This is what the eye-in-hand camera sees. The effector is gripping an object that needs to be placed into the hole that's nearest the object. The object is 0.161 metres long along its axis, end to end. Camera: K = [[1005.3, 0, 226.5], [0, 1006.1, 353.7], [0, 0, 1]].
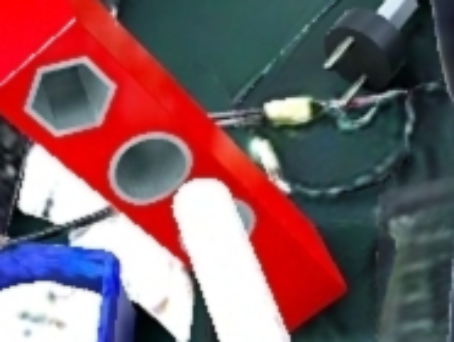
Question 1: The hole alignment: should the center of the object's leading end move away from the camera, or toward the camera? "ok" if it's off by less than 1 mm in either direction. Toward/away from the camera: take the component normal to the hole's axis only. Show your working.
Leading end at [198, 196], hole at [150, 169]
Gap along the axis ≈ 24.5 mm
Pushed straight in, it lands at [175, 145]
Its miss has a component of 11.7 px toward the camera
Scale that way ≈ 2.57 px/mm
Offset = 11.7 / 2.57 = 4.6 mm
Answer: Away

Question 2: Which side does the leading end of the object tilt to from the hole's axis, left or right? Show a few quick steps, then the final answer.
Leading end at [198, 196]
50 mm back along its center line: [246, 317]
If it were straight, that would be at [252, 317]
The difference has a component of 5.7 px left
At about 3.89 px/mm, that's 5.7 / 3.89 = 1.5 mm
Its tail end leans asin(1.5 / 50) = 2° that way, so its leading end points right
Answer: Right

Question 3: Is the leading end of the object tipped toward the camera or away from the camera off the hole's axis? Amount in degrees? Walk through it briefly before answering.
If it were straight, the object would be seen about 43° from end-on
It's seen about 41° from end-on
Its tail end leans 43 - 41 = 2° toward the camera, so its leading end points away from the camera
Answer: Away, 2°

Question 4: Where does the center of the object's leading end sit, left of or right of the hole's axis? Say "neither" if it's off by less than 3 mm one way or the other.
Right

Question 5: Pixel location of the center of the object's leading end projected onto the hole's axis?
[171, 220]
